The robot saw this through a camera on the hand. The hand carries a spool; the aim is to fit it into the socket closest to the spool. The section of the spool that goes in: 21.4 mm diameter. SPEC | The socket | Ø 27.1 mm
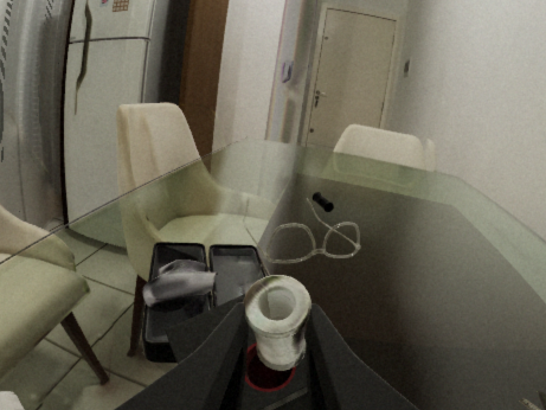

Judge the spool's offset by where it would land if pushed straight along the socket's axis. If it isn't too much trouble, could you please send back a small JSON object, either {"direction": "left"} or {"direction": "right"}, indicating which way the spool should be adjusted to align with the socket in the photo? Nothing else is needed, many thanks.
{"direction": "left"}
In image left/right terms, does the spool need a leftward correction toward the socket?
Yes
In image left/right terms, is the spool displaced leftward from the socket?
No
